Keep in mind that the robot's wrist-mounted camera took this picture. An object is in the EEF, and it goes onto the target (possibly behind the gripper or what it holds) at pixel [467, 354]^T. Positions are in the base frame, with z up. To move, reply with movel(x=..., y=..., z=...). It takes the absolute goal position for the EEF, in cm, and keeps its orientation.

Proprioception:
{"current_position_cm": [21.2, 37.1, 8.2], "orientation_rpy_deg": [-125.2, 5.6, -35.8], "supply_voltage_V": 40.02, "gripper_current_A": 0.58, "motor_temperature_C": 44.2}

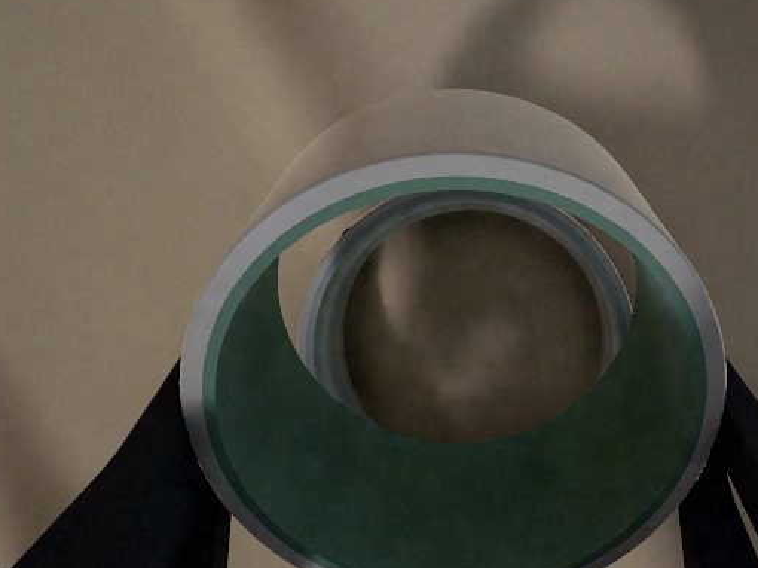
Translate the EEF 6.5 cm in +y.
movel(x=21.2, y=43.6, z=8.2)
